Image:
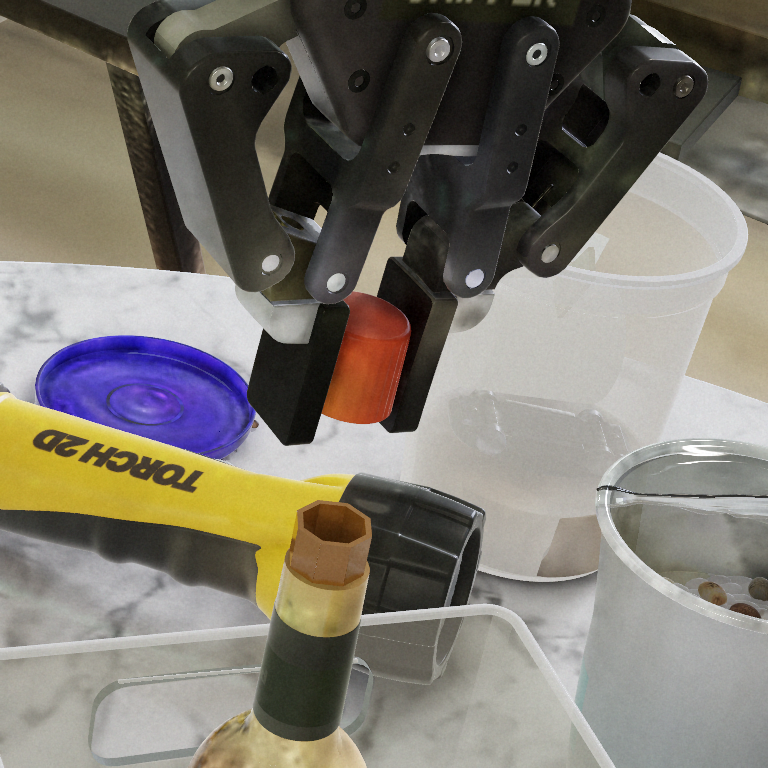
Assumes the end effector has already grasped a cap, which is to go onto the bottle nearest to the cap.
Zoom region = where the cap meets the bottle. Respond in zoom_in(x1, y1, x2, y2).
zoom_in(100, 300, 450, 650)
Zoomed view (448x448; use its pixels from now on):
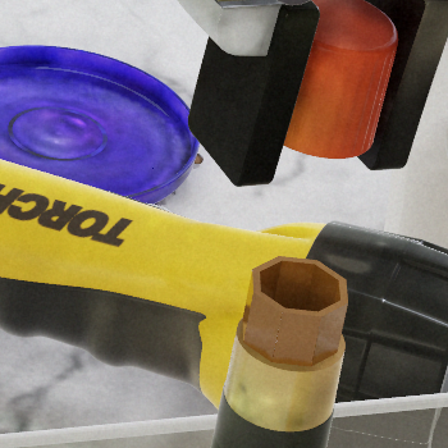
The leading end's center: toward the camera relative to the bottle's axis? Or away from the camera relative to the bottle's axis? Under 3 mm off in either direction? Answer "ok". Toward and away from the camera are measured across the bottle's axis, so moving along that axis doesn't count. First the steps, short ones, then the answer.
Leading end at (310, 123), bottle at (299, 286)
Gap along the axis ≈ 32.2 mm
Pushed straight on, it lands at (281, 267)
Its miss has a component of 14.1 px away from the camera
Scale that way ≈ 3.12 px/mm
Offset = 14.1 / 3.12 = 4.5 mm
Answer: away
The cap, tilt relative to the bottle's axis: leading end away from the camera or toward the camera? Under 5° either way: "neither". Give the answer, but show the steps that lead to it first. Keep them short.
If it were straight, the cap would be seen about 58° from end-on
It's seen about 60° from end-on
Its top leans 60 - 58 = 2° away from the camera, so its leading end points toward the camera
Answer: neither
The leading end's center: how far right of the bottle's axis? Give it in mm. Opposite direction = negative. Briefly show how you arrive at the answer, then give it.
Leading end at (310, 123), bottle at (299, 286)
Gap along the axis ≈ 32.2 mm
Pushed straight on, it lands at (281, 267)
Its miss has a component of 22.0 px left
Scale that way ≈ 5.42 px/mm
Offset = 22.0 / 5.42 = 4.1 mm
Answer: -4.1
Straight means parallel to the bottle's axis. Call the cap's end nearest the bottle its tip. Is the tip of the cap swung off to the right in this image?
No.
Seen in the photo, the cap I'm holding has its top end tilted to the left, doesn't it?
No
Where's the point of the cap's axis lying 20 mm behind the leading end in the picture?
(341, 29)
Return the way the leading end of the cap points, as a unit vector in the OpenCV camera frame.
[-0.28, 0.83, 0.49]
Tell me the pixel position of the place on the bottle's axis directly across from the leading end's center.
(330, 140)
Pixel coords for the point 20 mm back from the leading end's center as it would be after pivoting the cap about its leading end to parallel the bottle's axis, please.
(329, 28)
